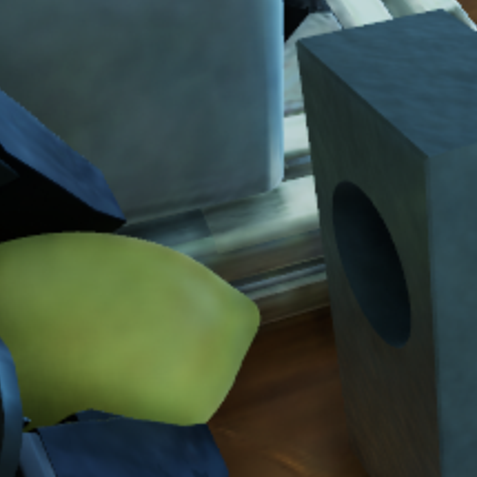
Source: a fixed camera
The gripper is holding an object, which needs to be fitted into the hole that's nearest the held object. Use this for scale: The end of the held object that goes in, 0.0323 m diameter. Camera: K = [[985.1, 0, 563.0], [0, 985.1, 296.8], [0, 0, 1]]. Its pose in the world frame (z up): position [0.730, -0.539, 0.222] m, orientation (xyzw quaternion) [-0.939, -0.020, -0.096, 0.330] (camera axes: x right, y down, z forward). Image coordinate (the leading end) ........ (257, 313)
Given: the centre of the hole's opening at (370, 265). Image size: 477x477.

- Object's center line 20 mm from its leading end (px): (146, 341)
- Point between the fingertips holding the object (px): (112, 364)
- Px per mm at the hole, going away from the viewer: 1.7
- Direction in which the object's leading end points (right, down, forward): [0.74, -0.23, 0.64]
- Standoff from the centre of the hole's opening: 23.1 mm
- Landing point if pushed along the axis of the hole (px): (374, 272)
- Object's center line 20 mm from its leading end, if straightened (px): (144, 352)
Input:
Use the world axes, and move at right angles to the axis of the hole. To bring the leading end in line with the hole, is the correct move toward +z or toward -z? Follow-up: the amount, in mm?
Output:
+z, 0.1 mm
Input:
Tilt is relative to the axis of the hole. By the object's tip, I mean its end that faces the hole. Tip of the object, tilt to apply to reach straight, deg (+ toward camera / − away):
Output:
11°
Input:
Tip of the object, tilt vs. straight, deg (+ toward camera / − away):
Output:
-11°
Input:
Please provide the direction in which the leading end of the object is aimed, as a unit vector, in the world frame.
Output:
[0.81, 0.55, -0.20]
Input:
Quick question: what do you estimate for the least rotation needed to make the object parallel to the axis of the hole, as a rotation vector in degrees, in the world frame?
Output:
[6, -10, -3]
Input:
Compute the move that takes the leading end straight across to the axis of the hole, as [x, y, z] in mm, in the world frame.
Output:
[-0.9, 1.5, 0.1]
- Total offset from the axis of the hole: 1.8 mm
